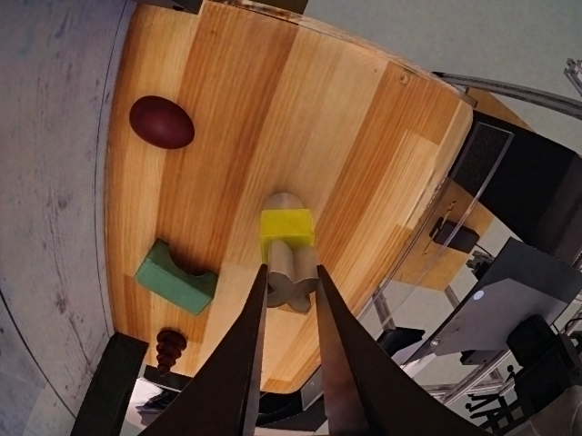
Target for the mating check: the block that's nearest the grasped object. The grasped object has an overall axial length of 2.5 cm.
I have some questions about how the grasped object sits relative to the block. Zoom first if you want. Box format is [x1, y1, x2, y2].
[240, 210, 340, 310]
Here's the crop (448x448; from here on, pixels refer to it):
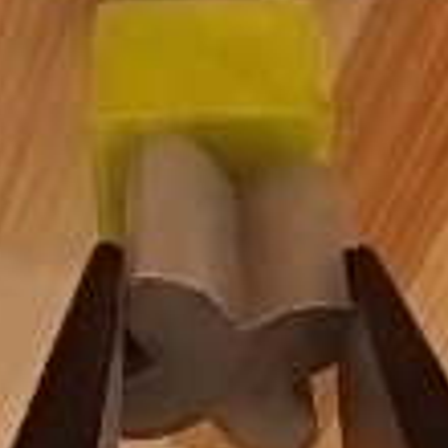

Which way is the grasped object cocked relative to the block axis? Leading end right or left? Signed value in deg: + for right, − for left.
0

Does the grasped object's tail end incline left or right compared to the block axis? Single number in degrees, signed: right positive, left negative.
0

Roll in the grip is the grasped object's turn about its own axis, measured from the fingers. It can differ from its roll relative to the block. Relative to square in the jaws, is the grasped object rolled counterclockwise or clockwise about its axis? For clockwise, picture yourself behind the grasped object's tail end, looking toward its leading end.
clockwise

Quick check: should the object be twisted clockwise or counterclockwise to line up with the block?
counterclockwise

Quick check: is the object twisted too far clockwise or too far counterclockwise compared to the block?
clockwise

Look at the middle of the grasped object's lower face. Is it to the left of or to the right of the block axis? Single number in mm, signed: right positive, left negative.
0

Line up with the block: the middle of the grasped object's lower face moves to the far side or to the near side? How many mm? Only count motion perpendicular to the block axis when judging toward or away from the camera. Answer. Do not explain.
0 mm
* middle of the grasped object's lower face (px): (216, 228)
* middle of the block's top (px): (212, 215)
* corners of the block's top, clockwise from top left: (86, 118), (331, 109), (326, 301), (105, 310)
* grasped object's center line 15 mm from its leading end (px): (221, 313)
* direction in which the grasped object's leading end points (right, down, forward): [-0.04, -0.50, 0.87]
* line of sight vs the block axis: 37°
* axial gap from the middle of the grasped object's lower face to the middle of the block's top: 3 mm
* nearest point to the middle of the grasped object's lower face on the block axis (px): (213, 231)
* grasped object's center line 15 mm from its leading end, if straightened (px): (220, 313)
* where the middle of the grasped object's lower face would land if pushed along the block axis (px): (216, 212)
